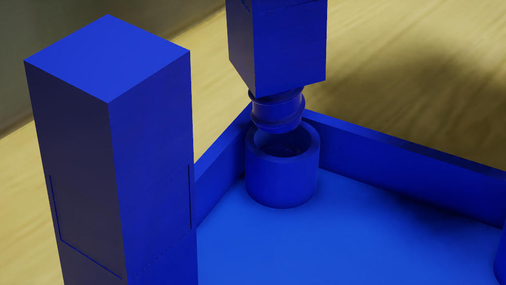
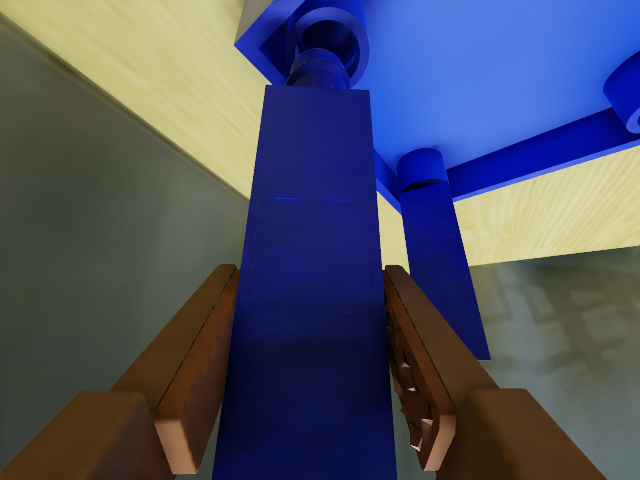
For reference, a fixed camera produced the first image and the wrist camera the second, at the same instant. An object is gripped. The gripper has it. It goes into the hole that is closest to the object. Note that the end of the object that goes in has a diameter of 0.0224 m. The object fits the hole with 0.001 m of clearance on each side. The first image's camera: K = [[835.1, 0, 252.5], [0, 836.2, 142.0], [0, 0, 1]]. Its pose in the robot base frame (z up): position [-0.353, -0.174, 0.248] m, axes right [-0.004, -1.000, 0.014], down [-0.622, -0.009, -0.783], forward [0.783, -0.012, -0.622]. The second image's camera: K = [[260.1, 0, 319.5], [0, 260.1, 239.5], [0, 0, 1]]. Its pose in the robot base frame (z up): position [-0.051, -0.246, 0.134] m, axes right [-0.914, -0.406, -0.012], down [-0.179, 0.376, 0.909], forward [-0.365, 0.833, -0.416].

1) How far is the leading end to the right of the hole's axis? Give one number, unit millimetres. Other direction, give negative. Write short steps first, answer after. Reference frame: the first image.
Leading end at [276, 119], hole at [282, 139]
Gap along the axis ≈ 8.3 mm
Pushed straight in, it lands at [276, 135]
Its miss has a component of 6.9 px to the left
Scale that way ≈ 2.37 px/mm
Offset = 6.9 / 2.37 = 2.9 mm
Answer: -2.9
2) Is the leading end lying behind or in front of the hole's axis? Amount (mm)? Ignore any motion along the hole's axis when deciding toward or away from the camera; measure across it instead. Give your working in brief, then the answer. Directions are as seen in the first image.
The first image: leading end at [276, 119], hole at [282, 139]
The second image: leading end at [317, 75], hole at [327, 58]
Let g be the gap along the axis, d the offset away from the first image's camera, and s the offset to the right in the first image
s ≈ -2.9 mm
In the first image it looks 8.1 mm out along the axis: 0.79 g + 0.62 d = 8.1
In the second image it looks -3.7 mm across the axis (right is positive): -0.88 d + 0.48 s = -3.7
Solving: g = 8.2 mm, d = 2.6 mm
Answer: behind, 2.6 mm
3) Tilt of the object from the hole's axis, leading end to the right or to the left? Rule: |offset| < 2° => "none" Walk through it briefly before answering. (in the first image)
Leading end at [276, 119]
50 mm back along its center line: [274, 14]
If it were straight, that would be at [281, 14]
The difference has a component of 6.2 px to the left
At about 2.63 px/mm, that's 6.2 / 2.63 = 2.4 mm
Its back end leans asin(2.4 / 50) = 3° that way, so its leading end points to the right
Answer: right
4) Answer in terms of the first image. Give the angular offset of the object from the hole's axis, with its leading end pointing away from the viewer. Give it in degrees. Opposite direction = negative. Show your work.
If it were straight, the object would be seen about 53° from end-on
It's seen about 52° from end-on
Its back end leans 53 - 52 = 1° toward the viewer, so its leading end points away from the viewer
Answer: +1
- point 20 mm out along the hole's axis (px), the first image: [284, 100]
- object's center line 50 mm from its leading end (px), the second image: [313, 191]
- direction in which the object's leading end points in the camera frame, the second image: [0.02, -0.93, 0.37]
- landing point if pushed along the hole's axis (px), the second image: [317, 61]
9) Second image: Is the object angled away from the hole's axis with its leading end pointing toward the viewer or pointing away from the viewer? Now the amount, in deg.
toward, 3°
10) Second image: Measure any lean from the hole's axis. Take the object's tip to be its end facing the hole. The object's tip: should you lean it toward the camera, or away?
away
